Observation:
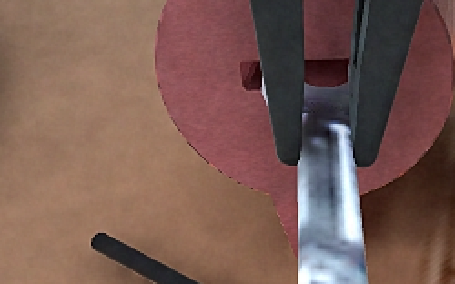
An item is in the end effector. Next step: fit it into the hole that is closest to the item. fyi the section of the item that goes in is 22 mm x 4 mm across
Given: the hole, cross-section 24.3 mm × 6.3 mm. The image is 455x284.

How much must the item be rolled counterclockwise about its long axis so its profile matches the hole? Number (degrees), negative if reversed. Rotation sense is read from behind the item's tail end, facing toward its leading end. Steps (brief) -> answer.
Across its leading end, its midline runs from (287, 62) to (354, 65)
Matched to the hole, that would run from (287, 66) to (355, 61)
So it's rolled about 8° clockwise
Answer: 8
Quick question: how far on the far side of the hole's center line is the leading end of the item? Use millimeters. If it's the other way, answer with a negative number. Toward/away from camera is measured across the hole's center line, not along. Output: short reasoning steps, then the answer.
Leading end at (321, 64), hole at (302, 74)
Gap along the axis ≈ 2.1 mm
Pushed straight in, it lands at (322, 59)
Its miss has a component of 20.6 px toward the camera
Scale that way ≈ 4.64 px/mm
Offset = 20.6 / 4.64 = 4.4 mm
Answer: -4.4
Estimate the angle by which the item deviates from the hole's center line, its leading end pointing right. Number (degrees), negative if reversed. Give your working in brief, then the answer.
Leading end at (321, 64)
50 mm back along its center line: (328, 191)
If it were straight, that would be at (280, 206)
The difference has a component of 41.1 px right
At about 6.65 px/mm, that's 41.1 / 6.65 = 6.2 mm
Its tail end leans asin(6.2 / 50) = 7° that way, so its leading end points left
Answer: -7
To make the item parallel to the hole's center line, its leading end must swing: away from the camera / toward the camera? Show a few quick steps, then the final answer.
If it were straight, the item would be seen about 27° from end-on
It's seen about 22° from end-on
Its tail end leans 27 - 22 = 5° toward the camera, so its leading end points away from the camera
Answer: toward
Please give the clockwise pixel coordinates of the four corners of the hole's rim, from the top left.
(239, 61), (363, 58), (366, 88), (243, 90)
